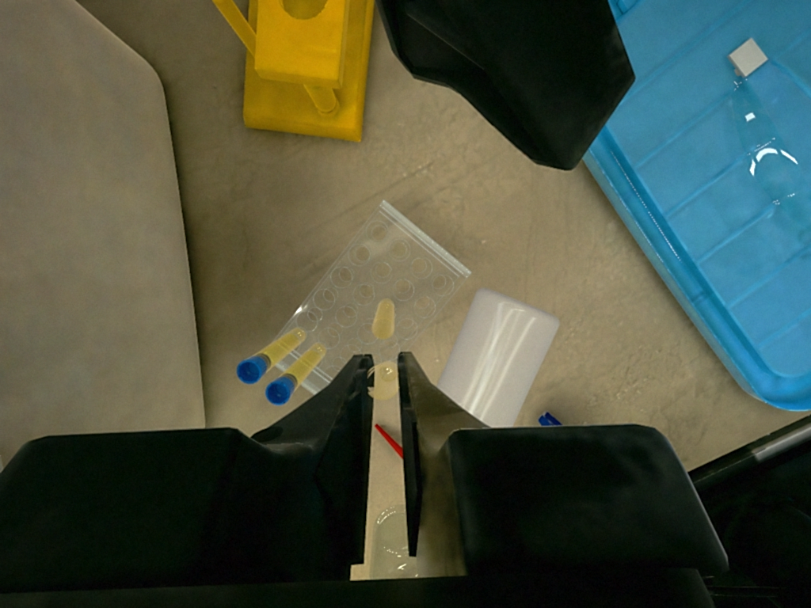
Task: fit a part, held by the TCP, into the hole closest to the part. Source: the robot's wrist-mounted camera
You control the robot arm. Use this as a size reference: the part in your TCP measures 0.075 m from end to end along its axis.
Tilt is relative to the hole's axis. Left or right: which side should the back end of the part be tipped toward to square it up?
Right
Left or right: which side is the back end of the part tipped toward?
Left
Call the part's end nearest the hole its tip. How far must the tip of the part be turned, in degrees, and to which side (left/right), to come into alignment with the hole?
2 degrees, left
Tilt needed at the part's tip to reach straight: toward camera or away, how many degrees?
Toward, 16°
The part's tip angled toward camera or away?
away
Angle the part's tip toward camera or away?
toward
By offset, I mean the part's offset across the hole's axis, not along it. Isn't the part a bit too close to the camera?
Yes
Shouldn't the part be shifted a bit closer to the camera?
No
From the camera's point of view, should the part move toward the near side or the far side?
Toward the far side.
